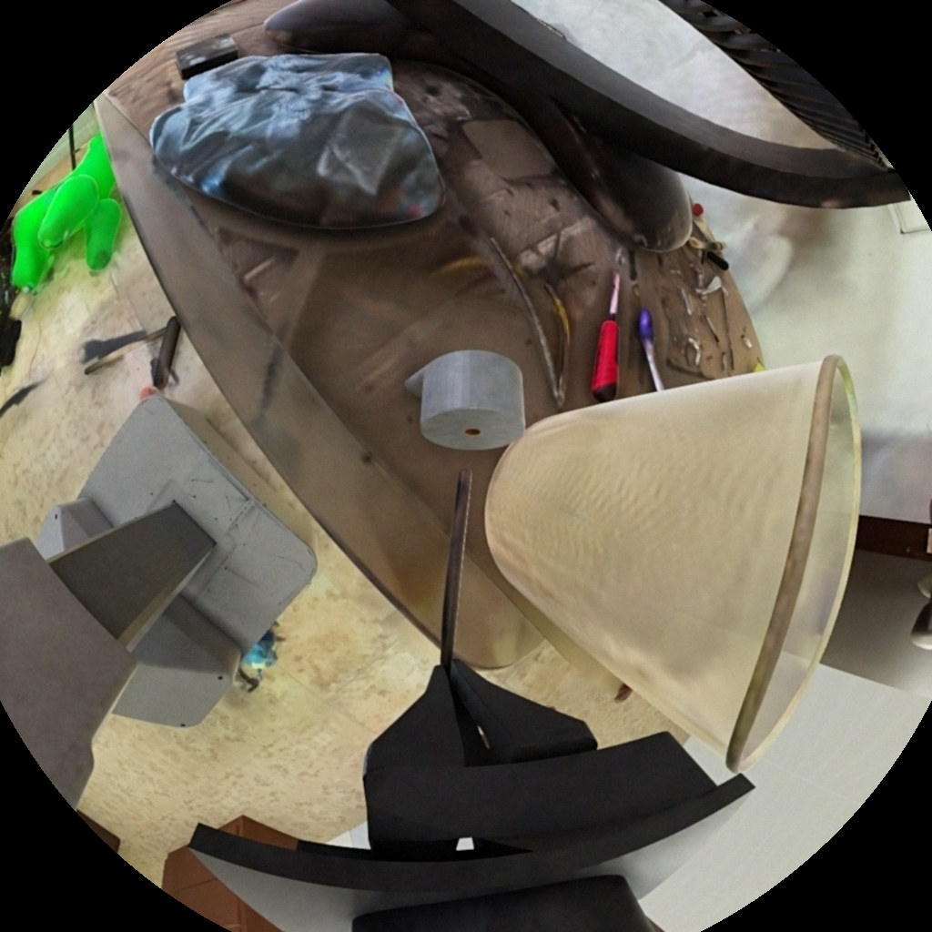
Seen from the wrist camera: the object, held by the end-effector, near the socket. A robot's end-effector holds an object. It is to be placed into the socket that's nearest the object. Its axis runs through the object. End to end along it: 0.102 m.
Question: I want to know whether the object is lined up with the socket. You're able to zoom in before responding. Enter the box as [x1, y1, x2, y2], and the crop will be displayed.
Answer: [400, 410, 550, 560]
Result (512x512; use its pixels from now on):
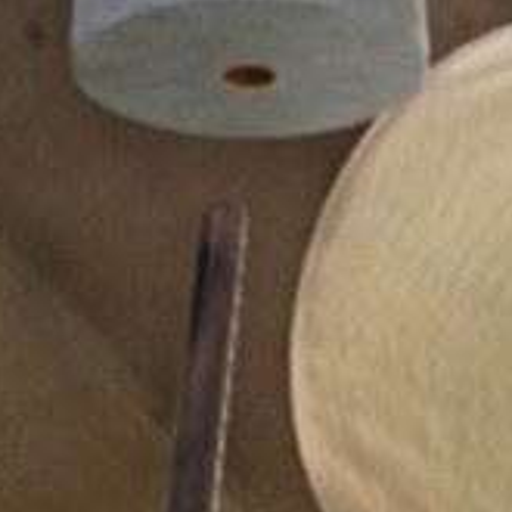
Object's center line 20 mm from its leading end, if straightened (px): (223, 377)
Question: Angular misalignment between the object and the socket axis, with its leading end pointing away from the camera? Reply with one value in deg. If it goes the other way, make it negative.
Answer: -14.2
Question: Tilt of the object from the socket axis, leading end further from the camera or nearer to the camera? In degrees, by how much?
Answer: 14.2° nearer
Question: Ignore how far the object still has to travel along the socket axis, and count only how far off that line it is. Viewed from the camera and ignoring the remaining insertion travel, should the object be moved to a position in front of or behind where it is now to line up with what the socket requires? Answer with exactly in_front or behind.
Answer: behind
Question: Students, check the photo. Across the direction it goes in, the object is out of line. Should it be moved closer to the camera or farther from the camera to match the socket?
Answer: Farther
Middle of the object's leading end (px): (225, 197)
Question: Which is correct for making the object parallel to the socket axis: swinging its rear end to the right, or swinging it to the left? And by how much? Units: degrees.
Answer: 4.6° right
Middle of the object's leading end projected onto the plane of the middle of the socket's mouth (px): (227, 70)
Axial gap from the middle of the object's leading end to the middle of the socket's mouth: 15.2 mm
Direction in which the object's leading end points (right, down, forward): [0.09, -0.99, 0.06]
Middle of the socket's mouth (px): (248, 76)
